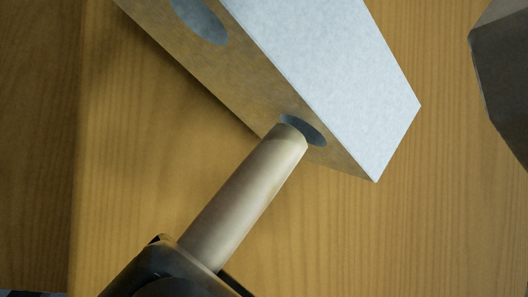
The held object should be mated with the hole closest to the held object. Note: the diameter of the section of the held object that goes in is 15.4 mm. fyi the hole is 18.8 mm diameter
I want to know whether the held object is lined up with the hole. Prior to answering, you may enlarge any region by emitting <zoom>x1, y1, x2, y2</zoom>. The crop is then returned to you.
<zoom>150, 97, 350, 297</zoom>
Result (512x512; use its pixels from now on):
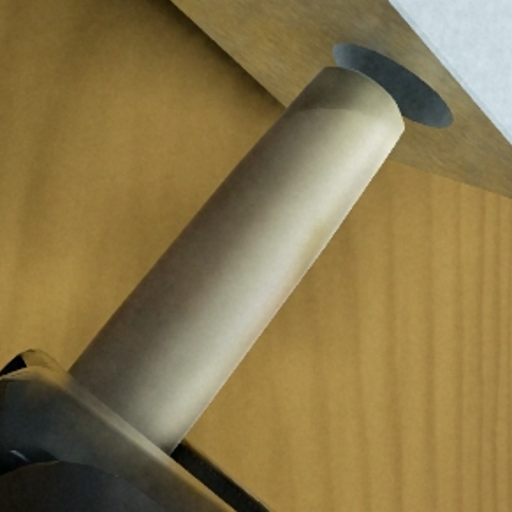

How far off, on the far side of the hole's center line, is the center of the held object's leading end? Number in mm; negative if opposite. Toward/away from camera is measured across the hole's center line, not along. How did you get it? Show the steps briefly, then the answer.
Leading end at [371, 89], hole at [391, 86]
Gap along the axis ≈ 1.9 mm
Pushed straight in, it lands at [378, 77]
Its miss has a component of 0.5 px toward the camera
Scale that way ≈ 2.3 px/mm
Offset = 0.5 / 2.3 = 0.2 mm
Answer: -0.2

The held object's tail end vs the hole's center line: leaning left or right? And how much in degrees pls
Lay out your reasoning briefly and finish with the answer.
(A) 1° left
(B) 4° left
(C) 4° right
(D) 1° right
Leading end at [371, 89]
50 mm back along its center line: [127, 401]
If it were straight, that would be at [153, 418]
The difference has a component of 31.0 px left
At about 8.26 px/mm, that's 31.0 / 8.26 = 3.8 mm
Its tail end leans asin(3.8 / 50) = 4° that way, so its leading end points right
Answer: B
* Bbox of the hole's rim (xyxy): [332, 43, 453, 127]
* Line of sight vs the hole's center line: 72°
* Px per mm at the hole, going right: 7.5
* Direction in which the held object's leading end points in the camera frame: [0.61, -0.76, 0.21]
